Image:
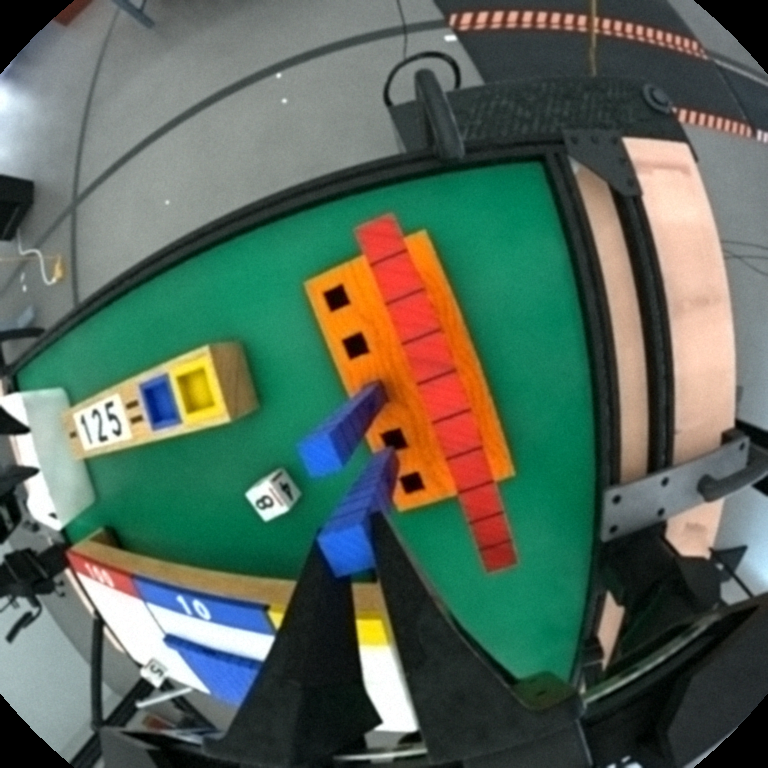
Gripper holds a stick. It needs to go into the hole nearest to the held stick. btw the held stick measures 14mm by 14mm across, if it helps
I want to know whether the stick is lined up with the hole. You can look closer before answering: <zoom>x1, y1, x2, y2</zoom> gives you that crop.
<zoom>330, 410, 440, 520</zoom>
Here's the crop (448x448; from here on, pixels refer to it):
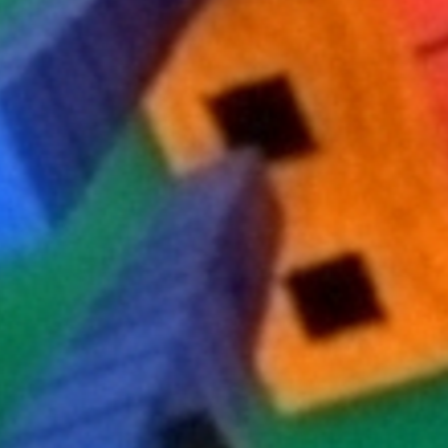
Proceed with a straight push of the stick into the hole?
Not yet. Swing the stick's rear end 12° away from the camera, pivoting on its leading end. Move the stick 7.8 mm towards the camera. Then guide it straight in.
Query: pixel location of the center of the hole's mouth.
(261, 124)
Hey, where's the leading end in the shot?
(233, 196)
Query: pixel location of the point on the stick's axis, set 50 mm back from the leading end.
(203, 269)
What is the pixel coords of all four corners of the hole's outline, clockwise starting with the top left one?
(201, 97), (287, 67), (321, 151), (235, 179)
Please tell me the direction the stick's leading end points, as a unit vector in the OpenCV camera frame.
[0.09, 0.02, 1.00]
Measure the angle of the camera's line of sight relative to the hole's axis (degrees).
21°
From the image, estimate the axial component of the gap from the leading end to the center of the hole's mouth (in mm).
15.5 mm
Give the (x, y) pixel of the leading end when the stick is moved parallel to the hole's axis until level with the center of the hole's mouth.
(245, 162)
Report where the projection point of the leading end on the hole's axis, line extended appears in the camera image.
(249, 155)
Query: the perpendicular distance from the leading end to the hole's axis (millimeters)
7.8 mm
